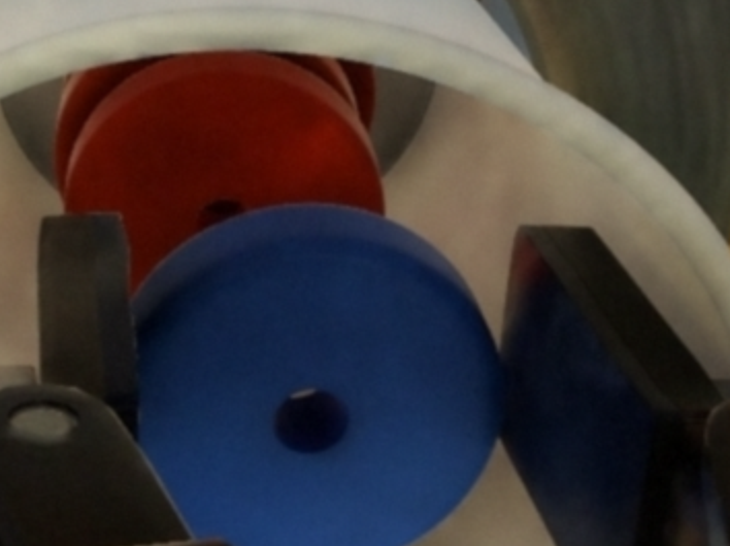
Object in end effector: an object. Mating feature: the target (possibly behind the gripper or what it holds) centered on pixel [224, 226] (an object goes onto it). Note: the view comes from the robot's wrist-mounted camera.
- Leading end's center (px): (296, 365)
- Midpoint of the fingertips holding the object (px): (306, 309)
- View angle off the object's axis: 32.9°
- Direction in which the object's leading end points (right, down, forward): [-0.05, -0.39, 0.92]
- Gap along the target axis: 3.14 cm
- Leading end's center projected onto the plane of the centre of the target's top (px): (278, 216)
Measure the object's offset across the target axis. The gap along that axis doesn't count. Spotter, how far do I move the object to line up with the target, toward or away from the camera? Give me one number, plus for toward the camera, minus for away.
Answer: -0.8 mm
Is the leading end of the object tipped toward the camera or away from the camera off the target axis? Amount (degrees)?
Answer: Away, 0.2°
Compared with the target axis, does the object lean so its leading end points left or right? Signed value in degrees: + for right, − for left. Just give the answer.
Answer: -4.4
